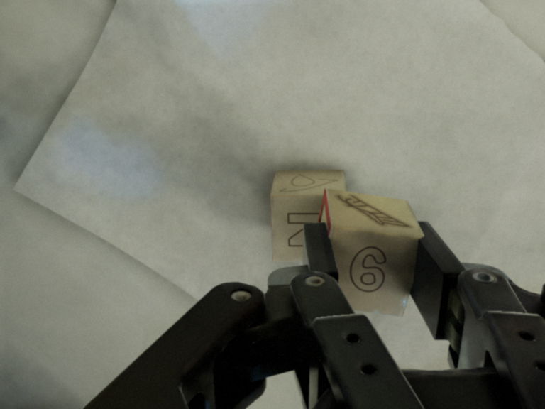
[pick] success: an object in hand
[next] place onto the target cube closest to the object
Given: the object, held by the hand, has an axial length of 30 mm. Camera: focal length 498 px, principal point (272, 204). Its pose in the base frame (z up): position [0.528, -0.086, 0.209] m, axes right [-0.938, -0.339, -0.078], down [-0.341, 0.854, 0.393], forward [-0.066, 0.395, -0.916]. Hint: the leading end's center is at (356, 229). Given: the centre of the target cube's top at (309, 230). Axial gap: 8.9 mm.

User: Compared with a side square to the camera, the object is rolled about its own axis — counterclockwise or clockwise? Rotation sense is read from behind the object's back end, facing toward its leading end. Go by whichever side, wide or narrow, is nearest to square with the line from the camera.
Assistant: clockwise
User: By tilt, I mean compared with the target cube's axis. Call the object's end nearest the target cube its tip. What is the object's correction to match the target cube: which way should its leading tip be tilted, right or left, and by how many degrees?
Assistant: Right, 2 degrees
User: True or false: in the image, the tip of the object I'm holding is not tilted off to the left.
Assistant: False
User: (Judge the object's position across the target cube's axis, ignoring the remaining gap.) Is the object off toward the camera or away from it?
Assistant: toward
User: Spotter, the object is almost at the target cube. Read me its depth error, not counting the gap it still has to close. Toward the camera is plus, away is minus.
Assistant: +3.2 mm
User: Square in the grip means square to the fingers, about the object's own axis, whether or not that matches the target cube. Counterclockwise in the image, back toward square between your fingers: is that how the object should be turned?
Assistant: Yes
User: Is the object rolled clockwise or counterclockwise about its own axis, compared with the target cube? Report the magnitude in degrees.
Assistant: 11° clockwise
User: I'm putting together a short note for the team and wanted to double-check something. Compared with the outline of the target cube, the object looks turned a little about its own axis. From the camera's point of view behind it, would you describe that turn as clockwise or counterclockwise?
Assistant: Clockwise
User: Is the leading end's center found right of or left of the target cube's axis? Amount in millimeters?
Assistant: 18.0 mm right
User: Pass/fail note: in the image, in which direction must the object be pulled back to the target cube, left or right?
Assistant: Left
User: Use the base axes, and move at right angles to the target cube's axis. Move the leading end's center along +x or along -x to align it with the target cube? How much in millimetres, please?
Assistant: 14.7 mm +x
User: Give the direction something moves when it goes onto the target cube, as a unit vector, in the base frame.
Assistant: [0.00, 0.00, -1.00]
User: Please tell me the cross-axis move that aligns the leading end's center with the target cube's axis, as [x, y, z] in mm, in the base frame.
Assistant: [14.7, 10.8, 0.0]
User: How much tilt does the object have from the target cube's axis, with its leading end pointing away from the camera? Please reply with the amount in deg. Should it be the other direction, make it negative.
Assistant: -2
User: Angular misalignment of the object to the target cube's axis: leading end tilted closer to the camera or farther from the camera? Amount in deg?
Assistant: 2° closer
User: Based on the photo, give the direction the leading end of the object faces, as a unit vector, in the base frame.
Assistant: [0.05, -0.02, -1.00]
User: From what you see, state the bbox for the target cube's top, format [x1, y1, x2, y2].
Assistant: [269, 194, 348, 263]
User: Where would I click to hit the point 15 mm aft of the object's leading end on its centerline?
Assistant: (362, 250)
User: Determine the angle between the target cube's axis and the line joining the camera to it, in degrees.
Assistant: 26
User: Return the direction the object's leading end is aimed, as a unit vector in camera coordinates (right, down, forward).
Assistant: [0.04, -0.42, 0.91]
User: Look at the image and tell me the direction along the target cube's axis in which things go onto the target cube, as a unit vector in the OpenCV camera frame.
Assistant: [0.08, -0.39, 0.92]
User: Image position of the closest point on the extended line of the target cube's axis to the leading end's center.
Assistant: (308, 240)
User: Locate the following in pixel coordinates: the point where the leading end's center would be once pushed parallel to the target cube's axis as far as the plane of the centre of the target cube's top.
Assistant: (355, 219)
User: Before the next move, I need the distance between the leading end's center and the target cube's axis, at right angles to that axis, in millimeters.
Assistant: 18.3
